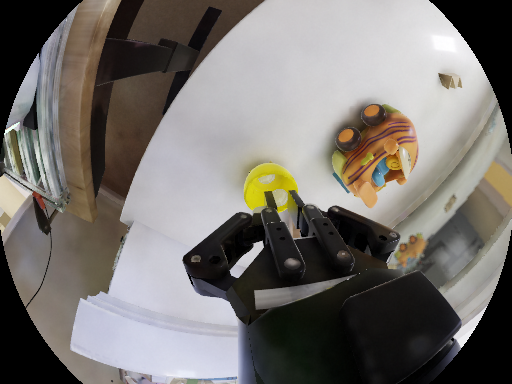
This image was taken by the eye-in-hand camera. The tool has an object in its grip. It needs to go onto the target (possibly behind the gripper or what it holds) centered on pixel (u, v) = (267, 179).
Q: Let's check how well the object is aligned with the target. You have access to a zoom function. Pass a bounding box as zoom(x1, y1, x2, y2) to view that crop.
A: zoom(210, 130, 310, 230)
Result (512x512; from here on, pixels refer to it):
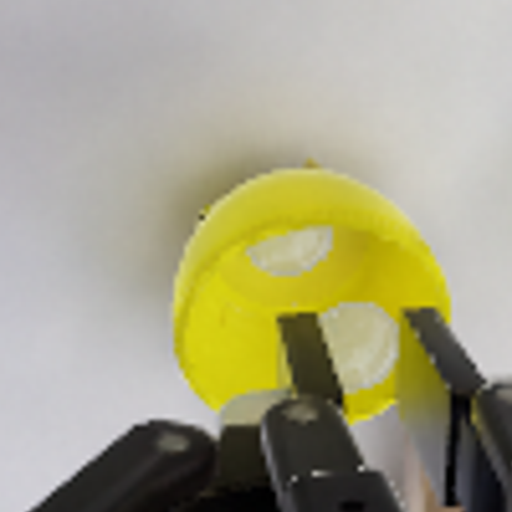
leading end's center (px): (349, 339)
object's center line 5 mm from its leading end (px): (354, 355)
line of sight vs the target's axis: 36 degrees
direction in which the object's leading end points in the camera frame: [-0.07, -0.58, 0.81]
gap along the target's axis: 33.8 mm
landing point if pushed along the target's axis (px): (318, 241)
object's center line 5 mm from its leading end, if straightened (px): (354, 356)
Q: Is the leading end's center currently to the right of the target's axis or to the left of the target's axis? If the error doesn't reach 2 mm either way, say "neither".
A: right
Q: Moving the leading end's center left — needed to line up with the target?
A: yes
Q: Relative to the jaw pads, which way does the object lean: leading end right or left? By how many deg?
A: Can't tell exactly from this view: probably between 24 degrees left and 7 degrees right. A closer look or another angle would help.
